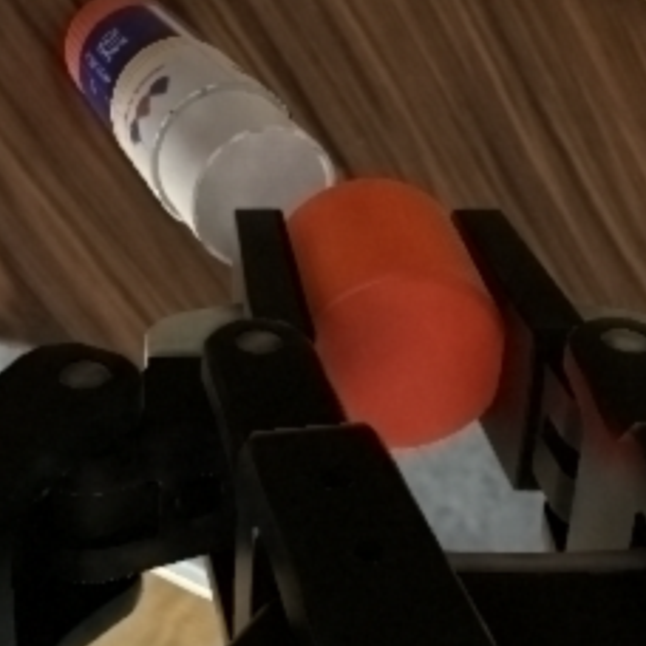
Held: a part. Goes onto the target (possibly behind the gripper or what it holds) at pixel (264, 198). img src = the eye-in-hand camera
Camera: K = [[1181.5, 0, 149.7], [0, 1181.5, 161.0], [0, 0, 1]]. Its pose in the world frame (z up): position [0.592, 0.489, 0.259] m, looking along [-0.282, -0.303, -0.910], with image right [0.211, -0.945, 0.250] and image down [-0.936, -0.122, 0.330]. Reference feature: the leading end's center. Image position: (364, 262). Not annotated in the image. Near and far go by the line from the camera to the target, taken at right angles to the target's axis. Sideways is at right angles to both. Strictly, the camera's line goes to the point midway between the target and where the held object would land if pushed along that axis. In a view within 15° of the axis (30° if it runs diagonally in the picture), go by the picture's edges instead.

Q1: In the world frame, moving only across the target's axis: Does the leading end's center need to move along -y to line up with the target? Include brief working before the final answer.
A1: Move right ≈ -3.9 mm, along [0.82, -0.57, 0.00]
Move farther from the camera ≈ -7.1 mm, along [-0.57, -0.82, 0.00]
y: -3.9 × -0.57 + -7.1 × -0.82 = 8.0 mm
Answer: No
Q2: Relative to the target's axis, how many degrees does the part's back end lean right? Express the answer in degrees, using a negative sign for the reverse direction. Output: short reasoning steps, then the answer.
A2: Leading end at (364, 262)
20 mm back along its center line: (394, 342)
If it were straight, that would be at (430, 327)
The difference has a component of 36.0 px left
At about 7.96 px/mm, that's 36.0 / 7.96 = 4.5 mm
Its back end leans asin(4.5 / 20) = 13° that way, so its leading end points right
Answer: -13
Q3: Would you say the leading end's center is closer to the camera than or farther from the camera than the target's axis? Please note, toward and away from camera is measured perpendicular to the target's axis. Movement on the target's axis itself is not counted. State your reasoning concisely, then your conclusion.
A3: Leading end at (364, 262), target at (264, 198)
Gap along the axis ≈ 20.4 mm
Pushed straight on, it lands at (310, 209)
Its miss has a component of 39.5 px farther from the camera
Scale that way ≈ 5.57 px/mm
Offset = 39.5 / 5.57 = 7.1 mm
Answer: Farther
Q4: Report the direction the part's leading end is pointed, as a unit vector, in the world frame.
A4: [0.14, -0.20, -0.97]
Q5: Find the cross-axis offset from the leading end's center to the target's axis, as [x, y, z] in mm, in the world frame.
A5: [0.9, 8.0, 0.0]
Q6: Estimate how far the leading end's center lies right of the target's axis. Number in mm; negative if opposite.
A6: 3.9
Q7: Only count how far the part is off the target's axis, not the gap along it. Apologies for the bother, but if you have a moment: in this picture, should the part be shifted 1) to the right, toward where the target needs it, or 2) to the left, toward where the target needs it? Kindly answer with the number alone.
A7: 2
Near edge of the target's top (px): (215, 149)
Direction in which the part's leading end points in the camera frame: [-0.03, -0.42, 0.91]
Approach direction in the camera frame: [-0.25, -0.33, 0.91]
